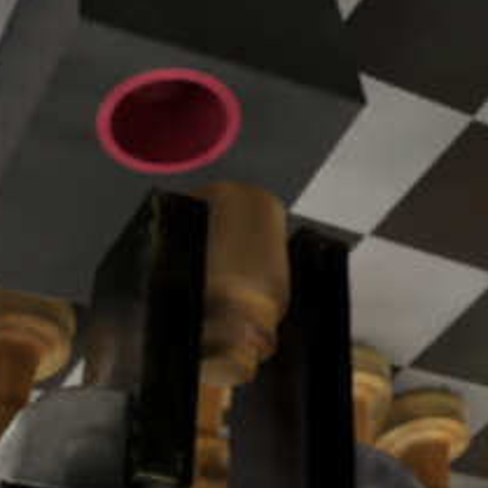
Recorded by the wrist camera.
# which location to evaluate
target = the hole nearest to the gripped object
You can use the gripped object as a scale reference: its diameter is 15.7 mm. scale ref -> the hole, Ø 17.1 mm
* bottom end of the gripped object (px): [231, 210]
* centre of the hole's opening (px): [169, 123]
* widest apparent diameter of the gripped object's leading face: 108 px
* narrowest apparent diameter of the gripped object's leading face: 61 px
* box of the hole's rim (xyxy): [109, 78, 228, 164]
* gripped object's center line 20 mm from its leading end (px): [224, 347]
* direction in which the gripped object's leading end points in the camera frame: [-0.01, -0.73, 0.68]
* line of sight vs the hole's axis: 43.7°
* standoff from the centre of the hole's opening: 17.6 mm
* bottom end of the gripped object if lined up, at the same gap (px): [177, 214]
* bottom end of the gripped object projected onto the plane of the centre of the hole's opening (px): [218, 119]
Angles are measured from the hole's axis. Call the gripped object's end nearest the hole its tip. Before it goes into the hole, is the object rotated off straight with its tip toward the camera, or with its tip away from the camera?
It's rotated with its tip toward the camera.
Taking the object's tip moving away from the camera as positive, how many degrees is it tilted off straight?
-6.9°
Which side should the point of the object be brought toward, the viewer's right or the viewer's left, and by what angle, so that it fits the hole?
The viewer's left, 8.6°
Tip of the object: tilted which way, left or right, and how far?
8.6° to the right
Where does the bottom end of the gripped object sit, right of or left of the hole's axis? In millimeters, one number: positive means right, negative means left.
+7.1
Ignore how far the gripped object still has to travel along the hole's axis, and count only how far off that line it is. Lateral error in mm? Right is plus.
7.1 mm
